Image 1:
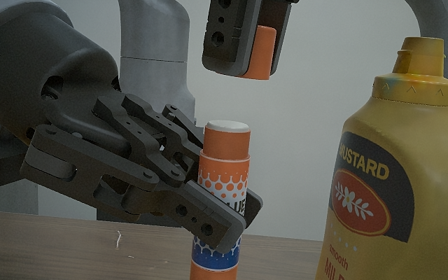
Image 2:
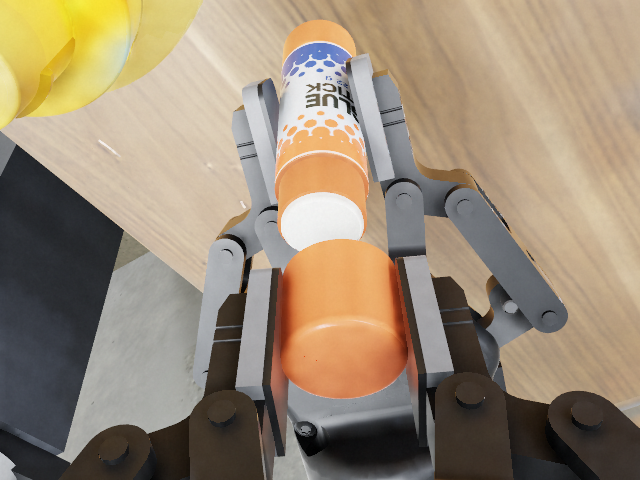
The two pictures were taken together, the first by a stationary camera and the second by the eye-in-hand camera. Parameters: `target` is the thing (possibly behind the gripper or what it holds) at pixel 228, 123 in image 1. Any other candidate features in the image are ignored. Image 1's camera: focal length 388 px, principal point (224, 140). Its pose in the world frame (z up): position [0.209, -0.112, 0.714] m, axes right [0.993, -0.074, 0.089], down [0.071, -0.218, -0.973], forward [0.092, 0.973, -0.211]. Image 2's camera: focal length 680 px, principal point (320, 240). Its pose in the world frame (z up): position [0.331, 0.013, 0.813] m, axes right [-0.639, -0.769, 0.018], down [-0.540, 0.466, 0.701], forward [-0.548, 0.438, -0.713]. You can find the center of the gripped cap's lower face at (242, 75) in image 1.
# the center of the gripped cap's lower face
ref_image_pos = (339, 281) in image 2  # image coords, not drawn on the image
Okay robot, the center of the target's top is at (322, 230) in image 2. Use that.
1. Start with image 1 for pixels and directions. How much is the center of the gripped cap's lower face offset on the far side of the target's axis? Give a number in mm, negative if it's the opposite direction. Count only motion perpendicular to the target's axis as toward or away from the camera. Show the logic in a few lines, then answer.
Image 1: leading end at (242, 75), target at (228, 123)
Image 2: leading end at (339, 281), target at (322, 230)
Let g be the gap along the axis, d the offset away from image 1's camera, and s the offset to the right in image 1
s ≈ 4.8 mm
In image 1 it looks 24.5 mm out along the axis: 0.99 g + 0.17 d = 24.5
In image 2 it looks 3.7 mm across the axis (right is positive): -0.85 d - 0.53 s = 3.7
Solving: g = 26.0 mm, d = -7.3 mm
Final answer: -7.3

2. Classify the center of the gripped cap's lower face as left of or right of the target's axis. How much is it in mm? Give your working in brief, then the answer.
Leading end at (242, 75), target at (228, 123)
Gap along the axis ≈ 26.1 mm
Pushed straight on, it lands at (237, 126)
Its miss has a component of 9.1 px right
Scale that way ≈ 1.9 px/mm
Offset = 9.1 / 1.9 = 4.8 mm
Final answer: 4.8 mm right

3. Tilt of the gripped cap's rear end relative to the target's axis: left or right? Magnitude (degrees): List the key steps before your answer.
Leading end at (242, 75)
10 mm back along its center line: (244, 55)
If it were straight, that would be at (244, 55)
The difference has a component of 0.9 px right
At about 2.01 px/mm, that's 0.9 / 2.01 = 0.4 mm
Its rear end leans asin(0.4 / 10) = 2° that way, so its leading end points left
Final answer: 2° right
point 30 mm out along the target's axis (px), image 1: (233, 66)
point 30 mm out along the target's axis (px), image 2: (325, 315)
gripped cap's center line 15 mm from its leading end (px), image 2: (342, 329)
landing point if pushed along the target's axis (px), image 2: (336, 208)

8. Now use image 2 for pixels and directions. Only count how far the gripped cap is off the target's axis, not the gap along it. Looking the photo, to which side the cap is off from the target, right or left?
Right

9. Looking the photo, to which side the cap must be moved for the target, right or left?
Left
